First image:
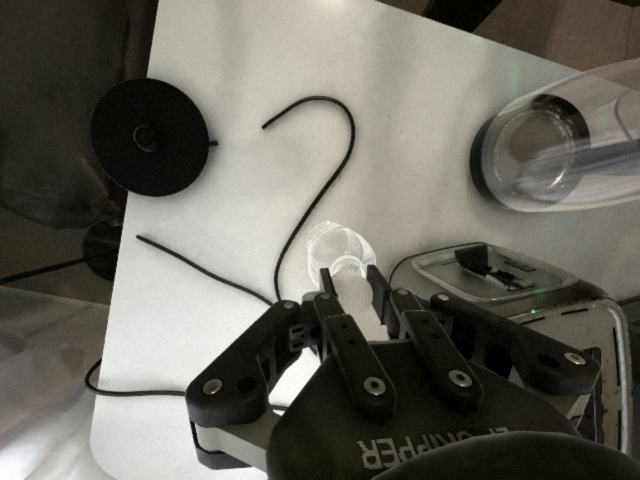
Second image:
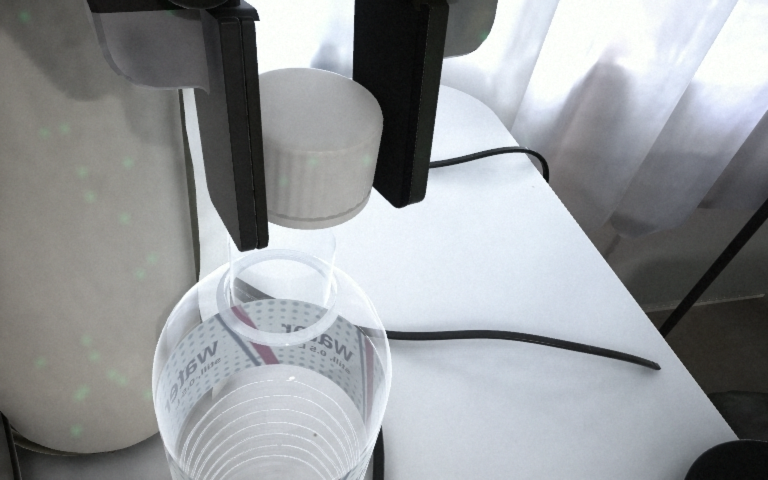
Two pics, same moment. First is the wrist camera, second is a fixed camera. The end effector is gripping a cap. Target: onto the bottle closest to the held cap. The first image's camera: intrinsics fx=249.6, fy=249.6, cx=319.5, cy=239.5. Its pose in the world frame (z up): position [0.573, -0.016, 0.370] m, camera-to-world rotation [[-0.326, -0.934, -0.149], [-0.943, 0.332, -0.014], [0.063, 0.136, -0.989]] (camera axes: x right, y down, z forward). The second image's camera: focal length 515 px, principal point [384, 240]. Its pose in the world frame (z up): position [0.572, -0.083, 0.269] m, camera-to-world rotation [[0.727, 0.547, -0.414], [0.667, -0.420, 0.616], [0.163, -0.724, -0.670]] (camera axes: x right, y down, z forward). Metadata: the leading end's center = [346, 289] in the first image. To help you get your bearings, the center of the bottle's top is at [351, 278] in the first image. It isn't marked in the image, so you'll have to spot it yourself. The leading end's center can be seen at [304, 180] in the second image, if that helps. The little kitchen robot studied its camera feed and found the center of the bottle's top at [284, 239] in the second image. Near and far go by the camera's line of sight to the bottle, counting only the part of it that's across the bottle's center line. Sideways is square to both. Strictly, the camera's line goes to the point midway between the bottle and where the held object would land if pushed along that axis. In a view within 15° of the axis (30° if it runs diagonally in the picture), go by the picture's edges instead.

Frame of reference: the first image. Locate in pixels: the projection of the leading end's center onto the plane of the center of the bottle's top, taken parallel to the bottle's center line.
[343, 283]
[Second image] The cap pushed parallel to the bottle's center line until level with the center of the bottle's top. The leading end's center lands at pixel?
[301, 224]
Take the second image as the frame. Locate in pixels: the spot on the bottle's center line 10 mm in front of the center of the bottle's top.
[285, 202]
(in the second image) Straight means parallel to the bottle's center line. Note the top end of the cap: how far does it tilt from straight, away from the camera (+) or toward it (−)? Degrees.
-4°
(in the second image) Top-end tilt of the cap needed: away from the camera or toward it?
The top end needs tilting 4° away from the camera.
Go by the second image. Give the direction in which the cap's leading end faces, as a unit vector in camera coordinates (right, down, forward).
[-0.17, 0.67, 0.72]
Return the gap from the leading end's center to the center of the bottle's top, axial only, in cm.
1.19 cm
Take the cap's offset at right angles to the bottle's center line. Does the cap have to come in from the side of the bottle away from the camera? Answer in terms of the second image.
Yes
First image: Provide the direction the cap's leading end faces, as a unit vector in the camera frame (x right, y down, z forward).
[-0.10, -0.07, 0.99]
